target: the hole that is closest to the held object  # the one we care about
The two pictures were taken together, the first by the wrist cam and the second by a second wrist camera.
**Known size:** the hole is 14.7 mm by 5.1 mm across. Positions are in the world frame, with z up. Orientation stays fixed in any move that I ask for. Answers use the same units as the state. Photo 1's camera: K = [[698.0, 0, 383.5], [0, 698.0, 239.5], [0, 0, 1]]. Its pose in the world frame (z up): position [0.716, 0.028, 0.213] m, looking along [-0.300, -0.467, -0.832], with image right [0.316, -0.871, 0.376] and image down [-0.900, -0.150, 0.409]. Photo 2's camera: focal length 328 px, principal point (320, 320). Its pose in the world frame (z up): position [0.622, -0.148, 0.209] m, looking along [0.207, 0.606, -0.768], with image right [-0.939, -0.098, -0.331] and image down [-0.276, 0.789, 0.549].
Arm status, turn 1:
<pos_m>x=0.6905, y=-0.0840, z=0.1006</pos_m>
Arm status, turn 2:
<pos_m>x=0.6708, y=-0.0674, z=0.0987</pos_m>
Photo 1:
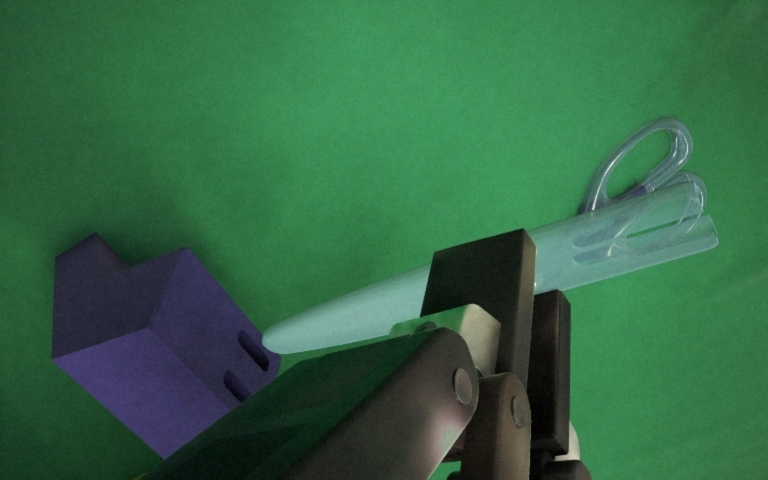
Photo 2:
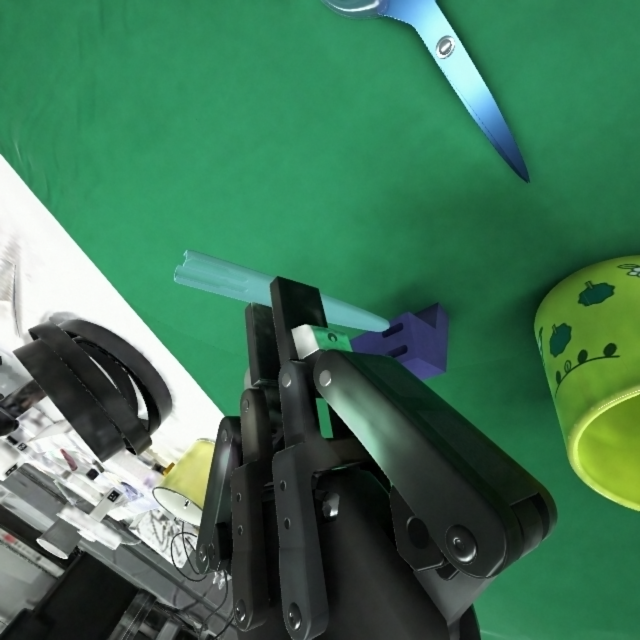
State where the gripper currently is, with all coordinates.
x=0.6708, y=-0.0674, z=0.0987
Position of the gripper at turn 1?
x=0.6905, y=-0.0840, z=0.1006
